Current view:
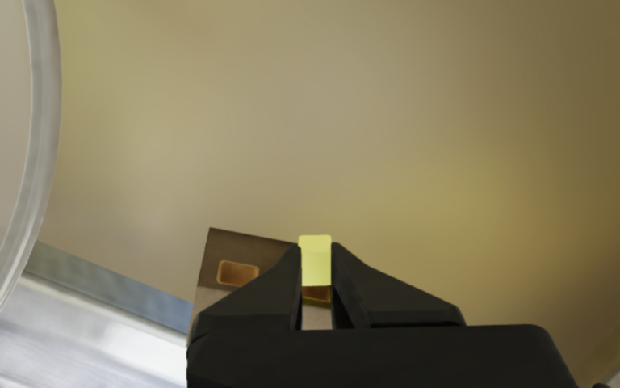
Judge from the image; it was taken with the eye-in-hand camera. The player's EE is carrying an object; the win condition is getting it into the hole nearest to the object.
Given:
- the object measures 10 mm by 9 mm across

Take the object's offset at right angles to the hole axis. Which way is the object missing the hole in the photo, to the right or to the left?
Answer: It's missing it to the left.
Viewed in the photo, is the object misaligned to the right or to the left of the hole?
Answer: Left
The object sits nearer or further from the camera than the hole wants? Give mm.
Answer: Nearer, 5 mm.
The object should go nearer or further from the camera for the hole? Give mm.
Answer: Further, 5 mm.
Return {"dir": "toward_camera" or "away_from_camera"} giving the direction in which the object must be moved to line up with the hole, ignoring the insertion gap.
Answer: {"dir": "away_from_camera"}
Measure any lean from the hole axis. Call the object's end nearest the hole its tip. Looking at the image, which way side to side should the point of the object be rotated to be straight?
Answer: Left
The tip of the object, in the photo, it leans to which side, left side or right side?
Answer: right
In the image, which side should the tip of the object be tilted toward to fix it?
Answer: Left
